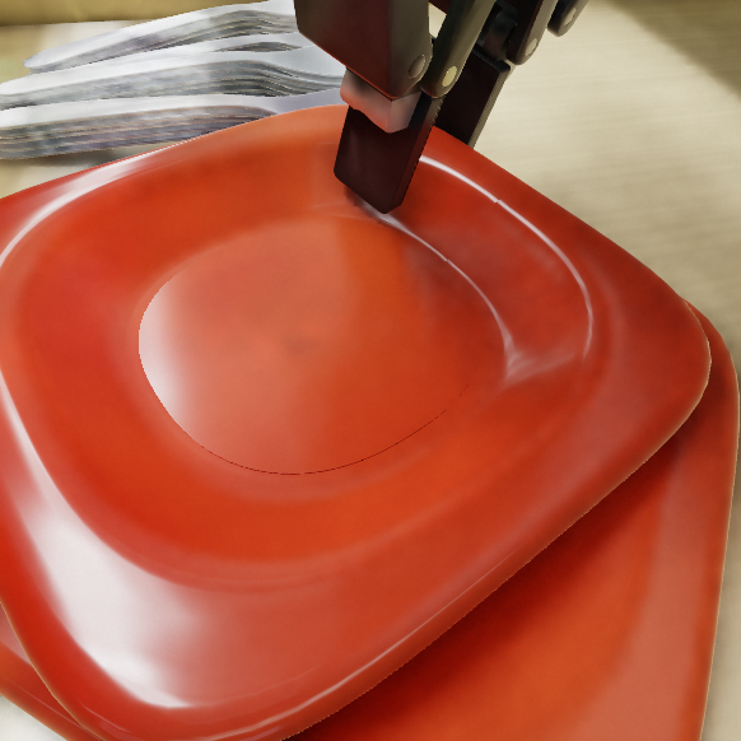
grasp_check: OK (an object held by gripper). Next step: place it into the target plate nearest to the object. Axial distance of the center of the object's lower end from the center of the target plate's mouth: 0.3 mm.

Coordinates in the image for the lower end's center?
(313, 328)
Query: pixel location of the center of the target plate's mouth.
(372, 392)
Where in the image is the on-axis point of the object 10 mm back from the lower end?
(311, 299)
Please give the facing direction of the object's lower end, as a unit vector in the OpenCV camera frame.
[-0.06, 0.69, 0.72]
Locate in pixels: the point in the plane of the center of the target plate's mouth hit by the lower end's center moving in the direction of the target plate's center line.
(313, 329)
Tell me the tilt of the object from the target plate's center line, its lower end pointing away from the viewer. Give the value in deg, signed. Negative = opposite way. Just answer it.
0
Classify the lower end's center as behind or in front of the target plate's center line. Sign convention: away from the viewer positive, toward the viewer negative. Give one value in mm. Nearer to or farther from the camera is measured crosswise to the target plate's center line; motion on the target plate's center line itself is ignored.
20.1
